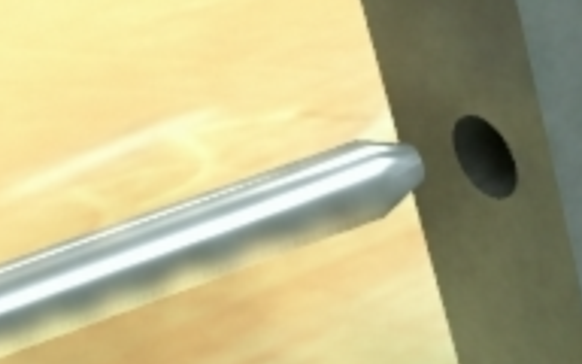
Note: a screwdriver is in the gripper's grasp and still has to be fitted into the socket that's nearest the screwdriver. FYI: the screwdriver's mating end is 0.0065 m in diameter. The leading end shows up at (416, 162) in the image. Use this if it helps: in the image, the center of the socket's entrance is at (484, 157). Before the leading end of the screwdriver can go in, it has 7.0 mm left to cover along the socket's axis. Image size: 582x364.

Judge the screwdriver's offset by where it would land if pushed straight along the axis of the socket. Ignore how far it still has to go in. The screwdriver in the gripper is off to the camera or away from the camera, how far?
To the camera, 1.9 mm.
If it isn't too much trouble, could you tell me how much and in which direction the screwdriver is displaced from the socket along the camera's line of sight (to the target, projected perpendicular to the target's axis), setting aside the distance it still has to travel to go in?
1.9 mm toward the camera
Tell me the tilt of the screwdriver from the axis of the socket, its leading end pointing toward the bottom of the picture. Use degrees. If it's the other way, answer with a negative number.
10
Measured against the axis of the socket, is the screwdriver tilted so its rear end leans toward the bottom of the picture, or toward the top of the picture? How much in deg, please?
Up, 10°
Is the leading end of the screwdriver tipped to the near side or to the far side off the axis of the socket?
Near side
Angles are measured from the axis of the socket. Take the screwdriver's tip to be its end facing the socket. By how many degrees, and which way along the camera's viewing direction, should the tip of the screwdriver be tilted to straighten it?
16° away from the camera
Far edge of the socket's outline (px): (462, 169)
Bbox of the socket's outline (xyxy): [452, 115, 517, 199]
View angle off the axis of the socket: 56°
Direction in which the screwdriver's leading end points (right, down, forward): [0.90, -0.35, 0.28]
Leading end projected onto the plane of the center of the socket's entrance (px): (481, 125)
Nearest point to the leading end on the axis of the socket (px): (420, 194)
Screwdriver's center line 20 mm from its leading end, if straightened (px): (212, 279)
